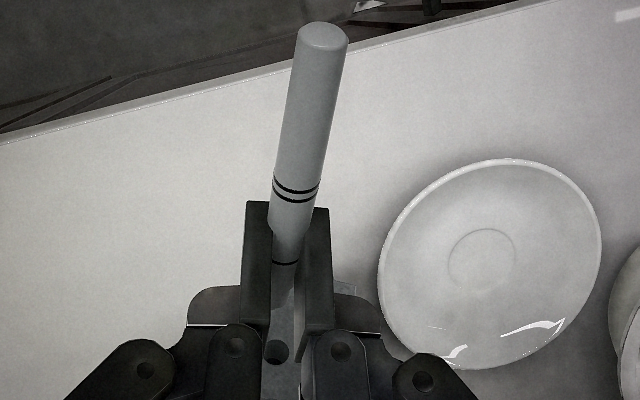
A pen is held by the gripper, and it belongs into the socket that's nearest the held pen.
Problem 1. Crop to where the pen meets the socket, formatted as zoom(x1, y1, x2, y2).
zoom(200, 250, 340, 390)
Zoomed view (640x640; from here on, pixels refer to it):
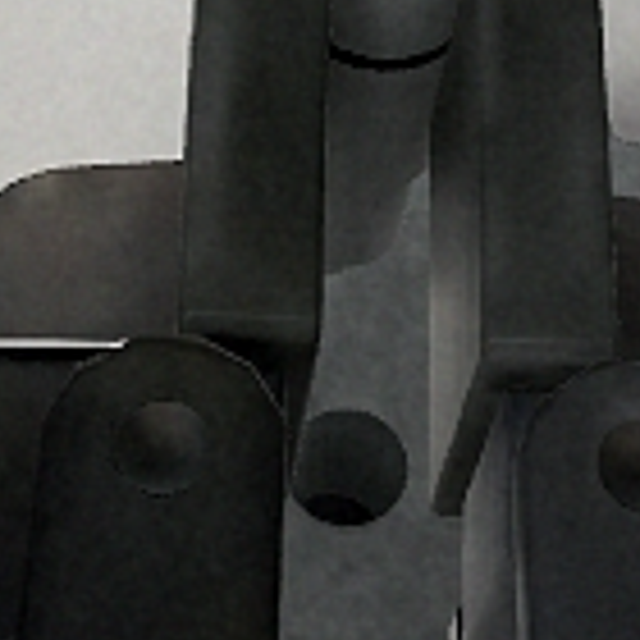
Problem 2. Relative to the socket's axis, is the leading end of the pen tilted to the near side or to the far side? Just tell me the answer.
near side
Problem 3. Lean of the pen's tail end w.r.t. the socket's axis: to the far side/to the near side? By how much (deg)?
far side, 2°
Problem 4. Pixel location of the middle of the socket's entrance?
[346, 466]
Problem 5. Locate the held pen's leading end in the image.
[329, 266]
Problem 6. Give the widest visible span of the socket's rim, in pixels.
125 px
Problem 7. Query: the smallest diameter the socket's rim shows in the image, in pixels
116 px
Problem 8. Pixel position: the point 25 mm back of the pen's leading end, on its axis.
[363, 65]
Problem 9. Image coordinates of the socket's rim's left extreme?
[284, 455]
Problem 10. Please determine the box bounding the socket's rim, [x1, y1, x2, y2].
[284, 409, 408, 526]
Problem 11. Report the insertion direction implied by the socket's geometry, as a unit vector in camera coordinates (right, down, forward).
[-0.16, 0.64, 0.75]
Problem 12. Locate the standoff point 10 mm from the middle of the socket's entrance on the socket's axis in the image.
[357, 413]
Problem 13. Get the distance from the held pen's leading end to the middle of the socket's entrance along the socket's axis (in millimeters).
33.3 mm
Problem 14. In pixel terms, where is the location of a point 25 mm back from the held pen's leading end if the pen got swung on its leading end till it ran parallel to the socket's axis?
[362, 77]
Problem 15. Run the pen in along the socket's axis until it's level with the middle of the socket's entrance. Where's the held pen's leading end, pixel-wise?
[294, 463]
